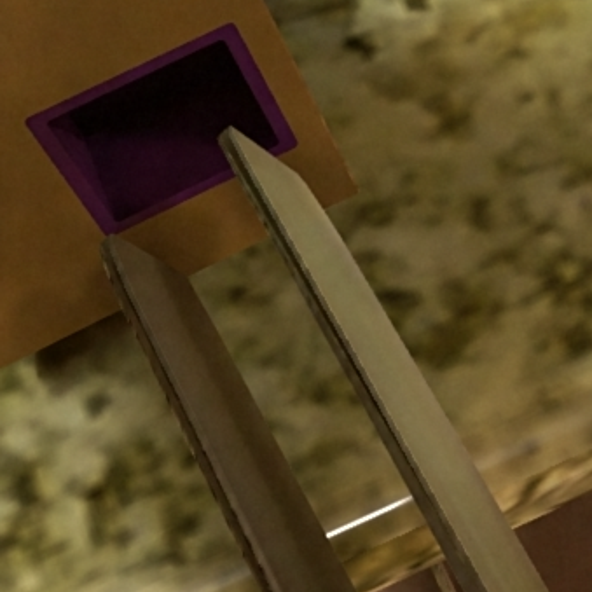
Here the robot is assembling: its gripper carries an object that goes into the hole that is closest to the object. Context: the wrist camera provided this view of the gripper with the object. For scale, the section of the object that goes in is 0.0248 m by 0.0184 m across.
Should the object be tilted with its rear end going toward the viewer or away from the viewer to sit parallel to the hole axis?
Toward
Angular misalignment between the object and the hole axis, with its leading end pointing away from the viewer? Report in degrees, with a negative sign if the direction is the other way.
-7
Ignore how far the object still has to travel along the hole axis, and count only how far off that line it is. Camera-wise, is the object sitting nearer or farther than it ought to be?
farther
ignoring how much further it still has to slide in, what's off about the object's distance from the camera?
it's too far
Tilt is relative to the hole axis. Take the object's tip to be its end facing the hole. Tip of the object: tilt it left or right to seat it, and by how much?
Right by 4°
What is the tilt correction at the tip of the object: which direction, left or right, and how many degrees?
Right, 4°
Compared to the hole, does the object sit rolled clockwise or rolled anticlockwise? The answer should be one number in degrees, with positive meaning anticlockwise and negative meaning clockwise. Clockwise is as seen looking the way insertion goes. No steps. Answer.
19
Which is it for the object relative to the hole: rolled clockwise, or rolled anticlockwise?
Anticlockwise
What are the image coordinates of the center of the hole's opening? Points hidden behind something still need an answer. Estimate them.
(168, 133)
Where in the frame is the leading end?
(200, 208)
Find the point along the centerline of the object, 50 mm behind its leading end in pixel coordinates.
(344, 475)
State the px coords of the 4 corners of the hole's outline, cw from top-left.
(45, 122), (223, 38), (280, 143), (116, 223)
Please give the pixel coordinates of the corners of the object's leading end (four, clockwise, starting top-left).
(93, 242), (226, 121), (302, 176), (176, 288)
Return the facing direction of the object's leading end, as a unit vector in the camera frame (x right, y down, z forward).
[-0.50, -0.72, 0.48]
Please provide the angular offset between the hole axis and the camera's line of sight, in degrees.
35°
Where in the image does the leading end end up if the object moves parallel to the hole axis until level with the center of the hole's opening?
(178, 157)
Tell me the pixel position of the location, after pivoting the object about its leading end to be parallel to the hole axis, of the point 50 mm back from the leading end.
(306, 454)
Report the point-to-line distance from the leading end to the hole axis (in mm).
4 mm
